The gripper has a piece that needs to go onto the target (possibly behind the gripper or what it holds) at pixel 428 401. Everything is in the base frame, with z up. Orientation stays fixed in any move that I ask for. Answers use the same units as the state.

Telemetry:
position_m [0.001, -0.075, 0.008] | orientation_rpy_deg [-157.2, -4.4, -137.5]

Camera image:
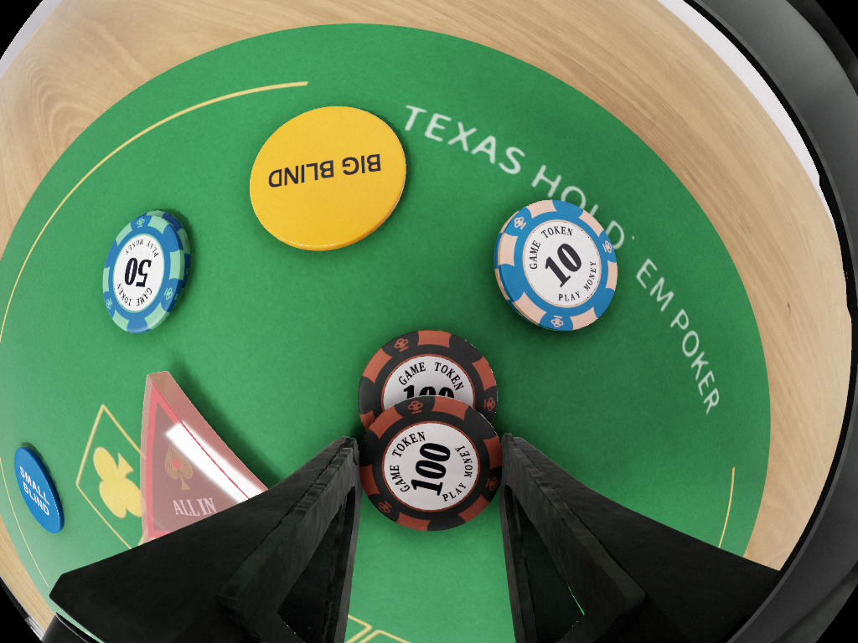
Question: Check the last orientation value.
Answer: [-157.2, -4.4, -137.5]
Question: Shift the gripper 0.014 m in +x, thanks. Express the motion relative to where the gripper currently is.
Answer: [0.014, 0.000, 0.000]
